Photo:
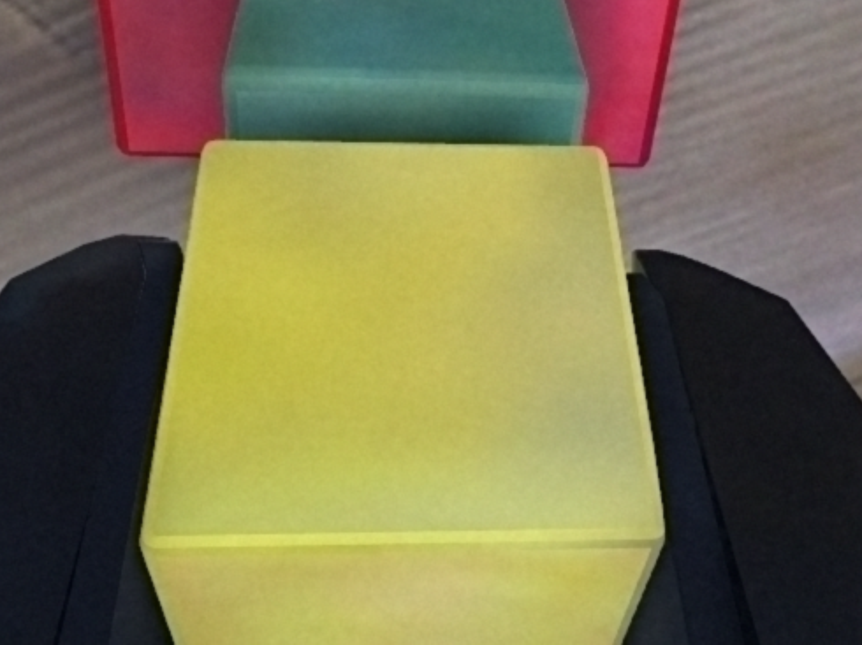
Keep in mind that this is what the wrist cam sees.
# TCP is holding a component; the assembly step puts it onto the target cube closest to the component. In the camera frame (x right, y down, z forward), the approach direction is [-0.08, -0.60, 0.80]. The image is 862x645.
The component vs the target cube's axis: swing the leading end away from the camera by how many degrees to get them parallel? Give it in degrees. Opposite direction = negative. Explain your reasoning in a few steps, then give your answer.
If it were straight, the component would be seen about 39° from end-on
It's seen about 51° from end-on
Its tail end leans 51 - 39 = 12° away from the camera, so its leading end points toward the camera
Answer: 12
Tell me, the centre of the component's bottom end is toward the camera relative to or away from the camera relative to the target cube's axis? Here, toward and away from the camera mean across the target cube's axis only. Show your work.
Leading end at [404, 265], target cube at [404, 228]
Gap along the axis ≈ 5.9 mm
Pushed straight on, it lands at [403, 222]
Its miss has a component of 6.2 px toward the camera
Scale that way ≈ 9.44 px/mm
Offset = 6.2 / 9.44 = 0.7 mm
Answer: toward
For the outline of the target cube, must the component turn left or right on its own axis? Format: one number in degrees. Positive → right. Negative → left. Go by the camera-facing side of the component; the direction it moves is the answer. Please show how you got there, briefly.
Across its leading end, its midline runs from [222, 264] to [580, 266]
Matched to the target cube, that would run from [222, 262] to [580, 267]
So it's rolled about 1° left
Answer: 1
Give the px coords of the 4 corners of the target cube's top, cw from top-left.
[217, 71], [593, 81], [555, 354], [240, 354]
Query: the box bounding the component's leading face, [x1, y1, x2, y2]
[201, 134, 606, 365]
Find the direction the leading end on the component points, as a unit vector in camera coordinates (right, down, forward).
[-0.06, -0.76, 0.65]
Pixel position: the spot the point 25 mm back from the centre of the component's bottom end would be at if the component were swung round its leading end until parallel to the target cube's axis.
[409, 512]
